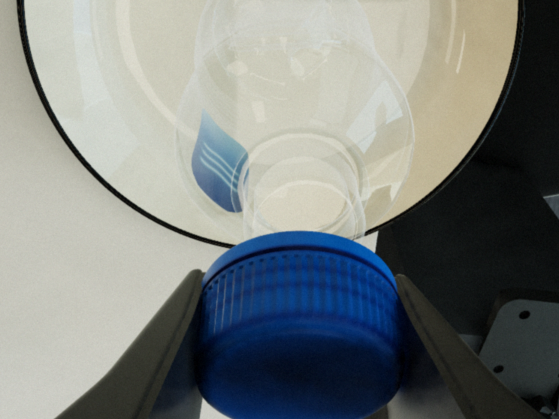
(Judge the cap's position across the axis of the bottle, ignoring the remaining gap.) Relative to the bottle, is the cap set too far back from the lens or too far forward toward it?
Too far forward toward the lens, 9.9 mm.
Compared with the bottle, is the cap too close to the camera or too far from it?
Too close
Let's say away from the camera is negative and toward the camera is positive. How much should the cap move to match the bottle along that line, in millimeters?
-9.9 mm
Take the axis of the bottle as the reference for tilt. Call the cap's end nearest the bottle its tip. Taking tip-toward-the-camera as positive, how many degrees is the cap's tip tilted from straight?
12 degrees
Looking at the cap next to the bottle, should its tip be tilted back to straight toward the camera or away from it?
Its tip should be tilted back away from the camera.
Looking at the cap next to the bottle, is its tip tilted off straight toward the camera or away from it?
Its tip is tilted off toward the camera.
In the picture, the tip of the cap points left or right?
right
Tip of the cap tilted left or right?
Right
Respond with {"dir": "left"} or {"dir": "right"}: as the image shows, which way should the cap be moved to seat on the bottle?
{"dir": "right"}
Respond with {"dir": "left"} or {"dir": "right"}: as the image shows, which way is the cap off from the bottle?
{"dir": "left"}
